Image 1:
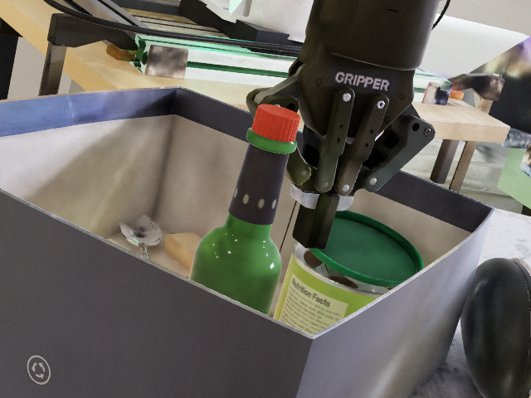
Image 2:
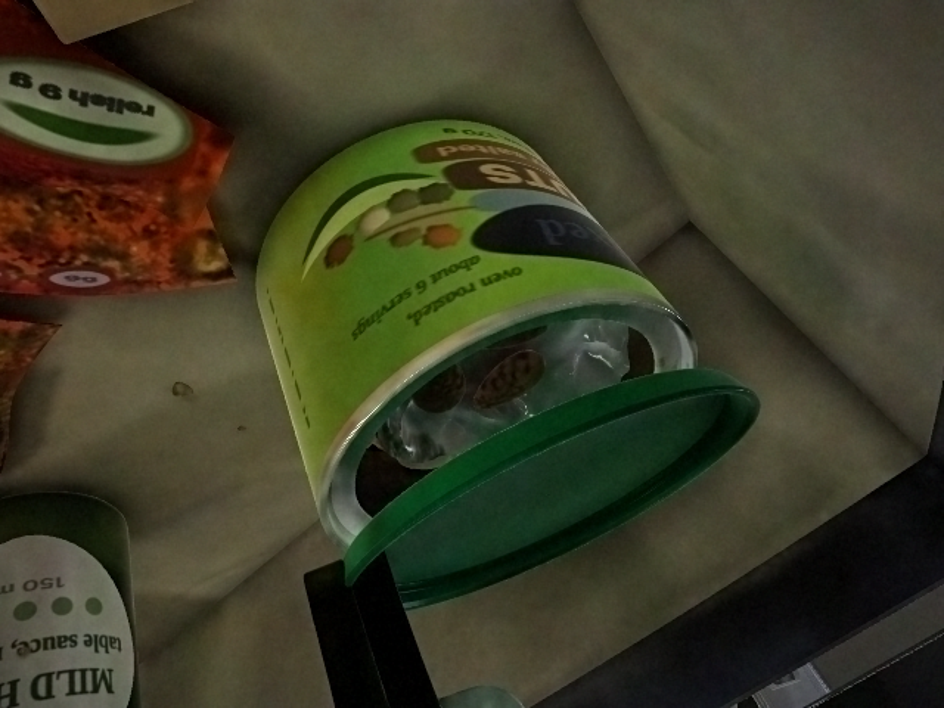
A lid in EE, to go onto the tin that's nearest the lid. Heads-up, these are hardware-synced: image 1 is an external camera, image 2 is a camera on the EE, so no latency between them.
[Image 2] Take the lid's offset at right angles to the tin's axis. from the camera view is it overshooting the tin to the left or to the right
to the right
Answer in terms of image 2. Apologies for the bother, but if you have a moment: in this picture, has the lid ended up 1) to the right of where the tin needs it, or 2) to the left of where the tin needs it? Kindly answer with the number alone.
1
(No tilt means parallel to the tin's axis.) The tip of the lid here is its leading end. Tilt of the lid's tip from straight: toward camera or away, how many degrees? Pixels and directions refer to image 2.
Toward, 9°
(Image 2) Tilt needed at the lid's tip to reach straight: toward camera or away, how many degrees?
Away, 9°
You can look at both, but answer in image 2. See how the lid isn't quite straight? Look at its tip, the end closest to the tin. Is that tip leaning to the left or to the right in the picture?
Right
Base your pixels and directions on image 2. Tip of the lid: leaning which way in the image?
Right
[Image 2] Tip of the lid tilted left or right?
Right
